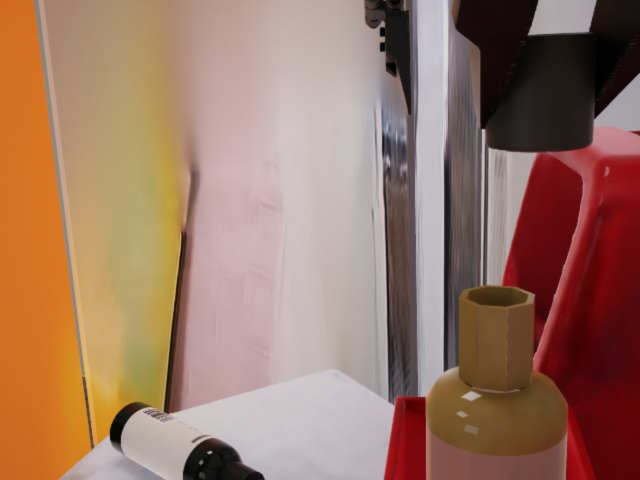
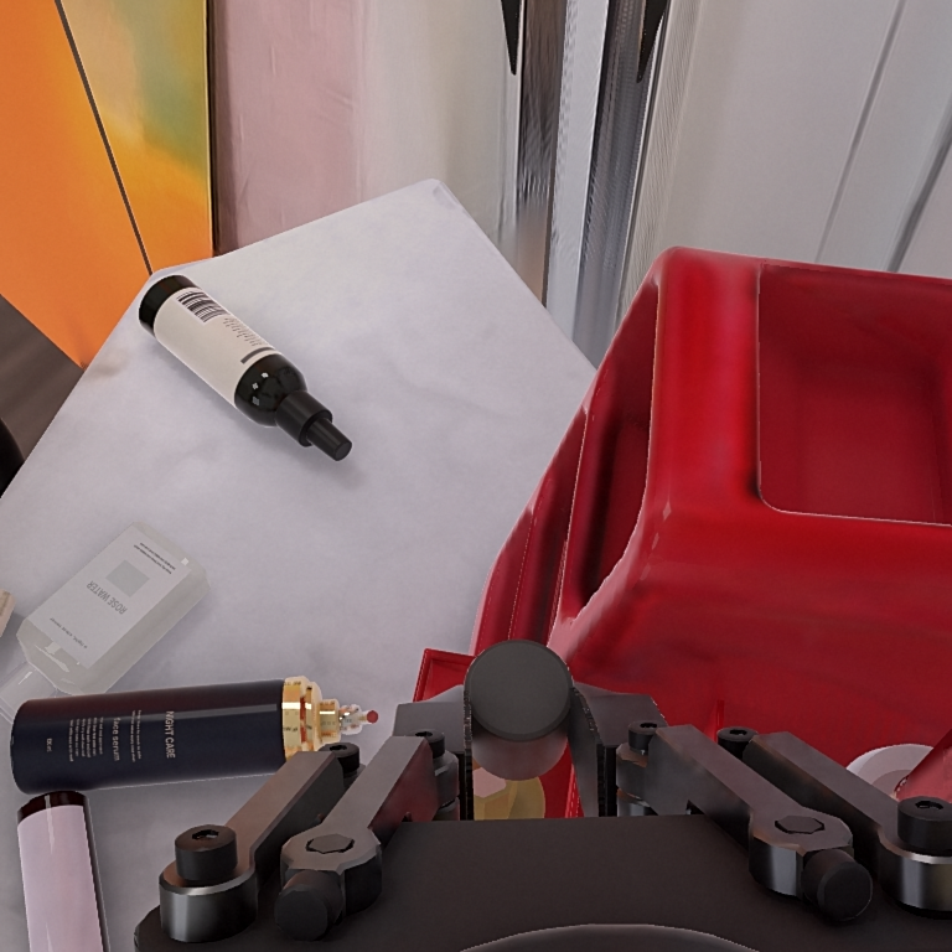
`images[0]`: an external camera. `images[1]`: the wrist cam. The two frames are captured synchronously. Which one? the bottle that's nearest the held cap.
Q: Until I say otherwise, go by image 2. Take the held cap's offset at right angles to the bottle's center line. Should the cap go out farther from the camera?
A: Yes
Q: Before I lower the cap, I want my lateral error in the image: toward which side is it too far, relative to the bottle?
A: The right.
